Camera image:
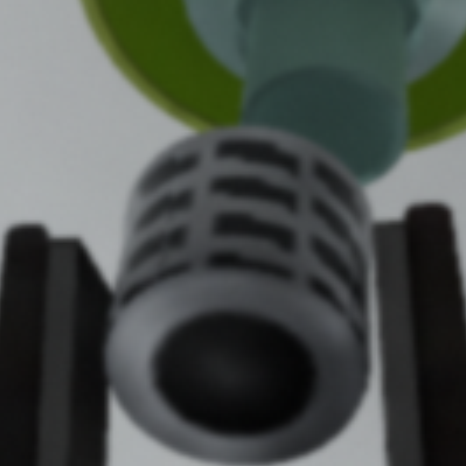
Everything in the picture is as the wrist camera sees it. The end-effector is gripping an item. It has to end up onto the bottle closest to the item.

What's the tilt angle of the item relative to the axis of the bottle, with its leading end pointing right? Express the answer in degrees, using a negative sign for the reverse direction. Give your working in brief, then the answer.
Leading end at (247, 232)
20 mm back along its center line: (236, 353)
If it were straight, that would be at (235, 377)
The difference has a component of 0.2 px left
At about 10.28 px/mm, that's 0.2 / 10.28 = 0.0 mm
Its rear end leans asin(0.0 / 20) = 0° that way
Answer: 0

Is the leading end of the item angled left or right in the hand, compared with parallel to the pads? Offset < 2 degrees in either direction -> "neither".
neither

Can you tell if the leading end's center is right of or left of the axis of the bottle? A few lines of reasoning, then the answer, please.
Leading end at (247, 232), bottle at (322, 132)
Gap along the axis ≈ 17.4 mm
Pushed straight on, it lands at (256, 128)
Its miss has a component of 66.4 px left
Scale that way ≈ 8.42 px/mm
Offset = 66.4 / 8.42 = 7.9 mm
Answer: Left

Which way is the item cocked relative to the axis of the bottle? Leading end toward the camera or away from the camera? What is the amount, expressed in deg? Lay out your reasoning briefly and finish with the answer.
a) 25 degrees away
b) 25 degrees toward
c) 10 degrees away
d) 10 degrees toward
If it were straight, the item would be seen about 46° from end-on
It's seen about 36° from end-on
Its rear end leans 46 - 36 = 10° toward the camera, so its leading end points away from the camera
Answer: c

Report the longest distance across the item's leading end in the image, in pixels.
250 px

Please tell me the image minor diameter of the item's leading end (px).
201 px

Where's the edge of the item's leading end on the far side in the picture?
(244, 328)

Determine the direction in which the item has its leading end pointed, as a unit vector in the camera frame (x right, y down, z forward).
[0.14, -0.50, 0.85]

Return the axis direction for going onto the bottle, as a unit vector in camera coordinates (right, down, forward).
[0.13, -0.64, 0.76]
